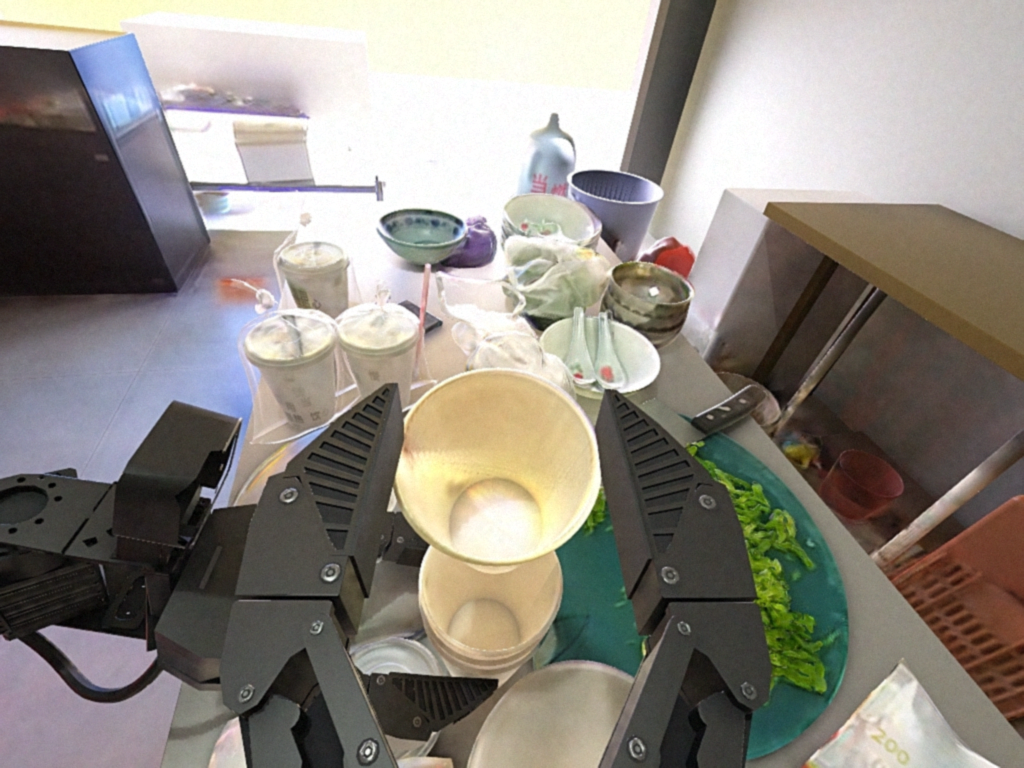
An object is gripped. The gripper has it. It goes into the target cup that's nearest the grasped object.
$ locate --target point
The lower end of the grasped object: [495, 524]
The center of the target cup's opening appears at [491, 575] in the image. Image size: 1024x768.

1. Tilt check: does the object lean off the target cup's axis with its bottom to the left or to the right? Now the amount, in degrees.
2° right
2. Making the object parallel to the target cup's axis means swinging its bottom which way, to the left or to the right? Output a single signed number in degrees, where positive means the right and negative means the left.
-2
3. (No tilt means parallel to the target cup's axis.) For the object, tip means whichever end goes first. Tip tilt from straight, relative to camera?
16° away from the camera.
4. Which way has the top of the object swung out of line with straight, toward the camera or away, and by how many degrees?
Toward the camera, 16°
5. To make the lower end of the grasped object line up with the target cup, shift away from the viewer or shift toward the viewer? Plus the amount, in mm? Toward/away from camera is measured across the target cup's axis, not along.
21.2 mm toward
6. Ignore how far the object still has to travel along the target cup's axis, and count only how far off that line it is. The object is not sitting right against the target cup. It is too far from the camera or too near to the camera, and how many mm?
Too far from the camera, by 21.2 mm.
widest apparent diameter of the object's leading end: 94 px
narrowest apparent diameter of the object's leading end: 92 px
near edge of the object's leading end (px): [488, 573]
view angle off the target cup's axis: 25°
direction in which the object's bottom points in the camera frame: [-0.04, 0.53, 0.85]
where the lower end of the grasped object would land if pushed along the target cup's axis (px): [493, 539]
